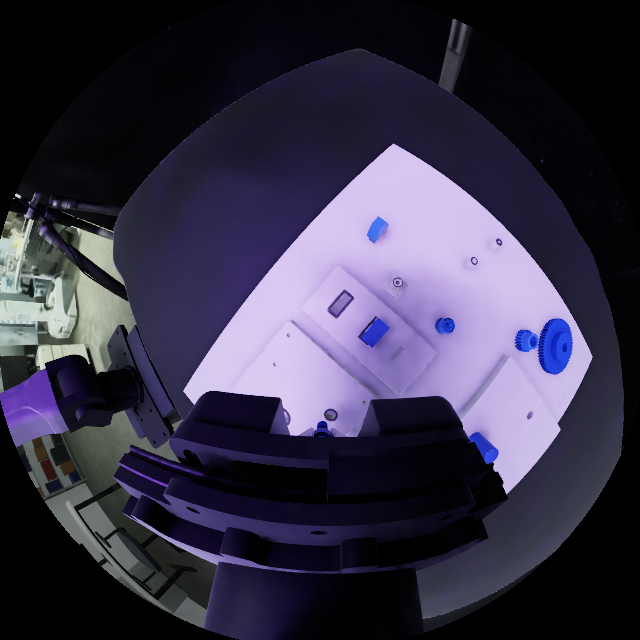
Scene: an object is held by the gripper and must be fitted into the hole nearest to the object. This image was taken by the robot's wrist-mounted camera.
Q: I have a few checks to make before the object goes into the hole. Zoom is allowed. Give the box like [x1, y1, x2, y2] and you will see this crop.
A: [260, 370, 360, 470]
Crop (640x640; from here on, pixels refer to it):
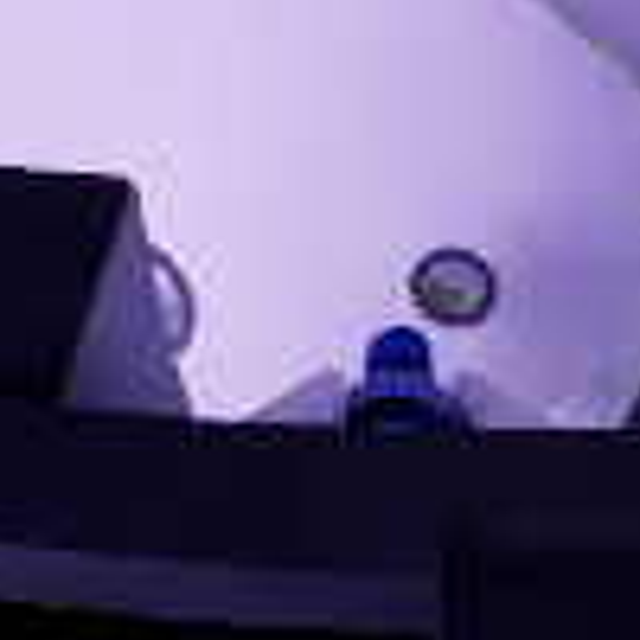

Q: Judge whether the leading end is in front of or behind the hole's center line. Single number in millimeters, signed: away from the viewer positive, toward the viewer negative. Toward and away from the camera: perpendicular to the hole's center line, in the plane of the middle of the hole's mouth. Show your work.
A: Leading end at (398, 354), hole at (452, 288)
Gap along the axis ≈ 28.7 mm
Pushed straight in, it lands at (432, 271)
Its miss has a component of 9.0 px toward the viewer
Scale that way ≈ 6.39 px/mm
Offset = 9.0 / 6.39 = 1.4 mm
So: -1.4

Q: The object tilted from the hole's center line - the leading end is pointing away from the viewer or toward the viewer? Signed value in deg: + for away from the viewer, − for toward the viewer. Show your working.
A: If it were straight, the object would be seen about 27° from end-on
It's seen about 22° from end-on
Its back end leans 27 - 22 = 5° toward the viewer, so its leading end points away from the viewer
So: 5

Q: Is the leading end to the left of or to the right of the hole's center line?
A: Left

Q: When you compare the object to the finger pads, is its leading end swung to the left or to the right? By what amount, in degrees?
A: 0 degrees

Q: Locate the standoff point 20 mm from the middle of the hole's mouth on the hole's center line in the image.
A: (432, 345)

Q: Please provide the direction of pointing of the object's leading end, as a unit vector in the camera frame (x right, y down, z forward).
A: [0.02, 0.09, 1.00]
